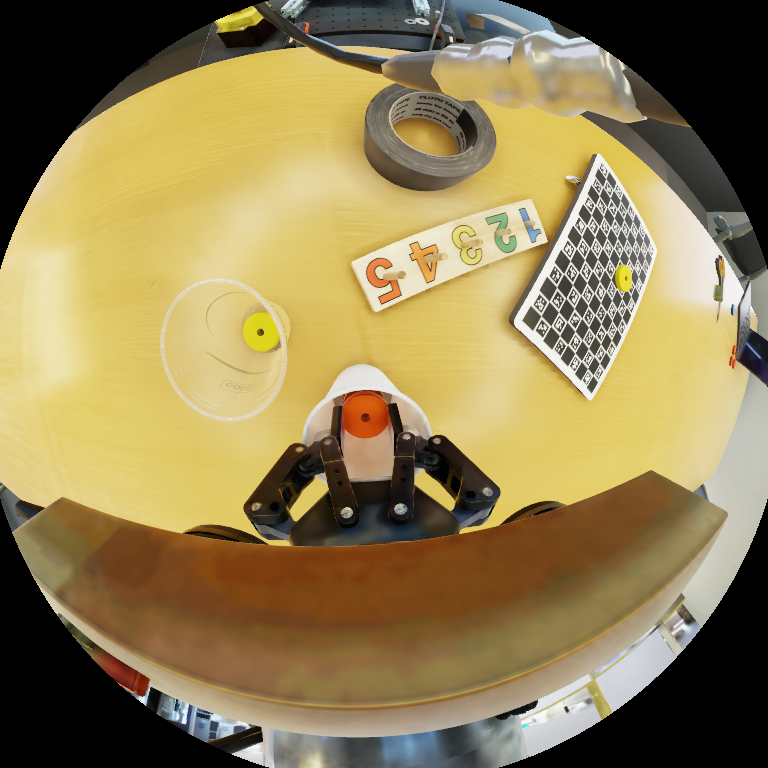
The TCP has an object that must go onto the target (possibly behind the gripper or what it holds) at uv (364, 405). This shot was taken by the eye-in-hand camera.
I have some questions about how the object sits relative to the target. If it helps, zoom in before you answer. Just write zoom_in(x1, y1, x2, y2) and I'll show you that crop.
zoom_in(320, 360, 430, 470)
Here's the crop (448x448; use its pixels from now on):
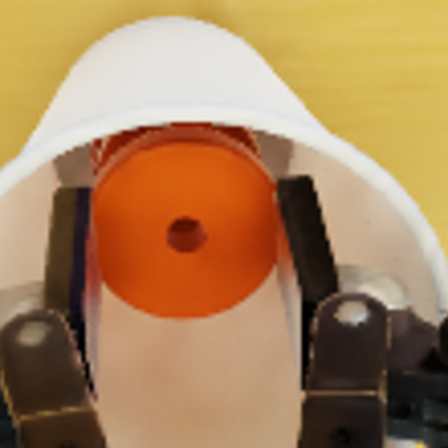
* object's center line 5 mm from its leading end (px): (184, 226)
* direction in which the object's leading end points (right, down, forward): [-0.13, -0.31, 0.94]
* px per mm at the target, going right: 4.5
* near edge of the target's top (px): (172, 106)
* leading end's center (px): (182, 215)
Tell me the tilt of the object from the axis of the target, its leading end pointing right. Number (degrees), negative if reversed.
-1
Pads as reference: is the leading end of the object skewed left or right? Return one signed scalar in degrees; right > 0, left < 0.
-2
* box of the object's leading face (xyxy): [85, 124, 278, 300]
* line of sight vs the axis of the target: 23°
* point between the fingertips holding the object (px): (184, 216)
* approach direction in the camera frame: [-0.11, -0.32, 0.94]
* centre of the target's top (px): (181, 185)
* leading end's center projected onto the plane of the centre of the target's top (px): (176, 157)
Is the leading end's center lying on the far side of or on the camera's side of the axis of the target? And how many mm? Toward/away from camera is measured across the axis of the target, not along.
6.9 mm to the camera's side
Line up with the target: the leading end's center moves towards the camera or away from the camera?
away
